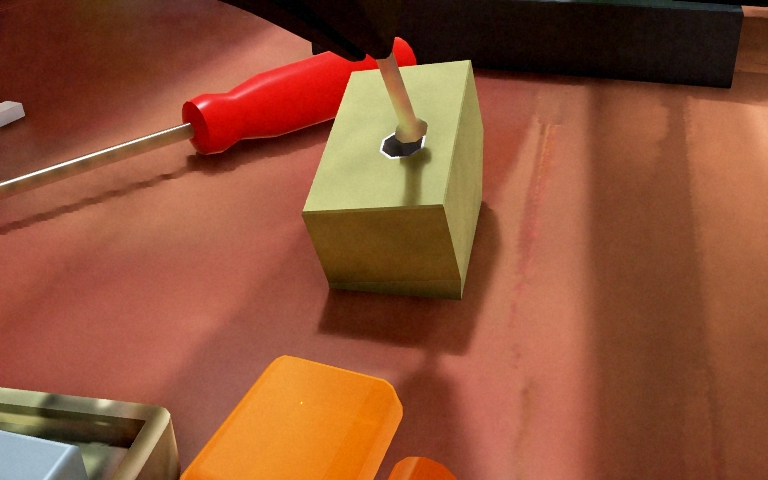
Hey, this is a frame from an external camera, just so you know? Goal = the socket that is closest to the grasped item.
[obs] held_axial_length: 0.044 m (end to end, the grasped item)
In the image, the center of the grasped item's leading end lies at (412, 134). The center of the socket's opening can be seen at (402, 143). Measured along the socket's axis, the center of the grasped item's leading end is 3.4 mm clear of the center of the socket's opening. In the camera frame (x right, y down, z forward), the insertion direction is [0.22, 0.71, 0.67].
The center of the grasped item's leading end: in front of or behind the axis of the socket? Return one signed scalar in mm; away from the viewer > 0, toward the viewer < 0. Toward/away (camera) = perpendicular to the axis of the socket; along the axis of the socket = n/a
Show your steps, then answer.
Leading end at (412, 134), socket at (402, 143)
Gap along the axis ≈ 3.4 mm
Pushed straight in, it lands at (415, 146)
Its miss has a component of 5.4 px toward the viewer
Scale that way ≈ 2.52 px/mm
Offset = 5.4 / 2.52 = 2.1 mm
=> -2.1
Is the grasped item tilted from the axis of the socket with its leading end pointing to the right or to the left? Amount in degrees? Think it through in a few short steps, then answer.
Leading end at (412, 134)
20 mm back along its center line: (387, 64)
If it were straight, that would be at (393, 60)
The difference has a component of 7.1 px to the left
At about 4.65 px/mm, that's 7.1 / 4.65 = 1.5 mm
Its back end leans asin(1.5 / 20) = 4° that way, so its leading end points to the right
=> Right, 4°
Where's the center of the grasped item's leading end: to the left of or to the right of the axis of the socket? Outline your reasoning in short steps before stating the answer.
Leading end at (412, 134), socket at (402, 143)
Gap along the axis ≈ 3.4 mm
Pushed straight in, it lands at (415, 146)
Its miss has a component of 12.0 px to the right
Scale that way ≈ 4.26 px/mm
Offset = 12.0 / 4.26 = 2.8 mm
=> Right
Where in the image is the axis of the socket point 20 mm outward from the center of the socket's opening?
(383, 72)
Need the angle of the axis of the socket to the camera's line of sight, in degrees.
54°
